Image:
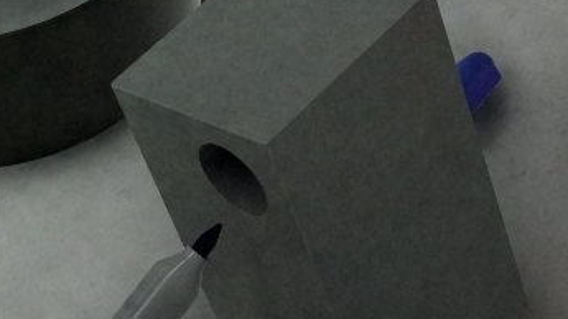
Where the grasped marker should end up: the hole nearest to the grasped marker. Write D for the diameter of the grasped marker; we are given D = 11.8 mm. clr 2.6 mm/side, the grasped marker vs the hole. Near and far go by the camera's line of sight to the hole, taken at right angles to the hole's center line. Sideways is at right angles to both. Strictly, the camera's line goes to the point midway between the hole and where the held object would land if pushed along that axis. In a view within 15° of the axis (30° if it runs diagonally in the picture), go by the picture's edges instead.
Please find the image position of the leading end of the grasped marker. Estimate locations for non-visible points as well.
[221, 223]
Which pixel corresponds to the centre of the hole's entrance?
[232, 179]
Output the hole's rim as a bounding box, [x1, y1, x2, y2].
[198, 143, 267, 215]
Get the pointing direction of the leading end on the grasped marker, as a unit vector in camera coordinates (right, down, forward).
[0.61, -0.79, -0.09]
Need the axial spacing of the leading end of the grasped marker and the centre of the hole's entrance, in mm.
4.4
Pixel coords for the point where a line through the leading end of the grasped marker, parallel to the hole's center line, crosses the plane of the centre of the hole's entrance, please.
[236, 208]
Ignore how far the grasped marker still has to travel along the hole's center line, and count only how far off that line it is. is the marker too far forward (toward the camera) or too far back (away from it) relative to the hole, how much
too far back, 7.9 mm
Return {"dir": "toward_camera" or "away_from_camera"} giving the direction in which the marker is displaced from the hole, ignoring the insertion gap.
{"dir": "away_from_camera"}
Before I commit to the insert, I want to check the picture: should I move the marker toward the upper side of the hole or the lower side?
Move it toward the upper side in the picture.
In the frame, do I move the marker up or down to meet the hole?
up
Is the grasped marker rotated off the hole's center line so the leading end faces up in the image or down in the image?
Up
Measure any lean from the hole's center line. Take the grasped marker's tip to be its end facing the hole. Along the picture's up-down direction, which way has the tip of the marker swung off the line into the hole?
Upward
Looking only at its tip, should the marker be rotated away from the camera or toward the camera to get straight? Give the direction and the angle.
Away from the camera, 32°
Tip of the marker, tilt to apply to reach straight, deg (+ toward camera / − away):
-32°
